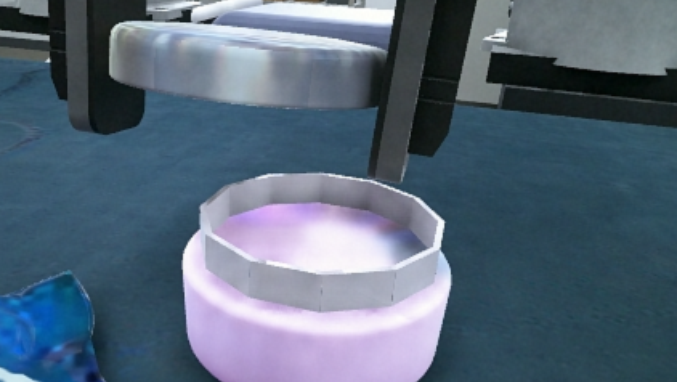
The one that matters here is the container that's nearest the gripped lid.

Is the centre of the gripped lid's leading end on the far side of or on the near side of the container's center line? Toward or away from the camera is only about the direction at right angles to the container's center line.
far side
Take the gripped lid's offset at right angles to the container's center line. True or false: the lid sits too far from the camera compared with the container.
True
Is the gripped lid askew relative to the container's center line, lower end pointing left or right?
left
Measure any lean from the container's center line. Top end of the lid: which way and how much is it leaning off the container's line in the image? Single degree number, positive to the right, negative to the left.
3°
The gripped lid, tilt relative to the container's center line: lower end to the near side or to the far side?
near side
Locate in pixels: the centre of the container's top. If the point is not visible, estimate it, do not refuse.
[321, 213]
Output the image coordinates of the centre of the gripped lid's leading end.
[251, 86]
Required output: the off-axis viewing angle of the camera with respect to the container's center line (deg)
66
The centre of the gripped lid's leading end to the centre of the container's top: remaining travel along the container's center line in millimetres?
25.1 mm
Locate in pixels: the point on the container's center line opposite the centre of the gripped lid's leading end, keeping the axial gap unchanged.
[330, 101]
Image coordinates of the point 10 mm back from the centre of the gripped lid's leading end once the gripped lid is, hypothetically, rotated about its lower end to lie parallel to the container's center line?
[252, 38]
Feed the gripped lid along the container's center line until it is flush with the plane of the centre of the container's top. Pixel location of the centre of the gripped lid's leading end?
[249, 191]
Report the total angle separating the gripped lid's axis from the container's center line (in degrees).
6
